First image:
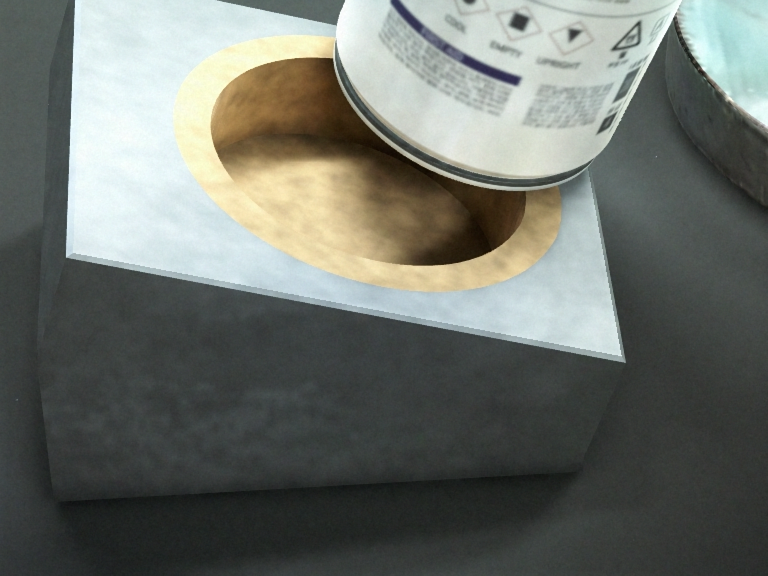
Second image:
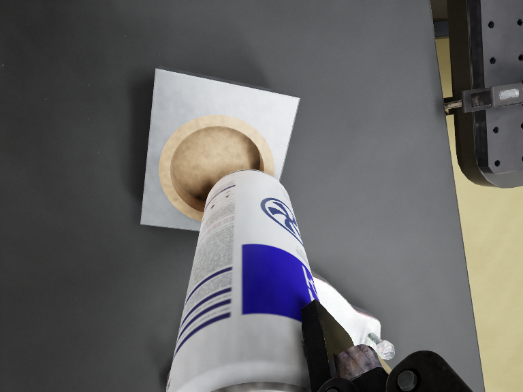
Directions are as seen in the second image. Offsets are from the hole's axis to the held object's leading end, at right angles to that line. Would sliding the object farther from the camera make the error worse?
Yes
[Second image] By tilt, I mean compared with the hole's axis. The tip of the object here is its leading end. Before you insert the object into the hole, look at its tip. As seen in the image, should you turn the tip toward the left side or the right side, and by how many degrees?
The left side, 5.4 degrees
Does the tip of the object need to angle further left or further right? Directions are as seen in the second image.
Further left
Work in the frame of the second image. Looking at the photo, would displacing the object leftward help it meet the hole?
Yes
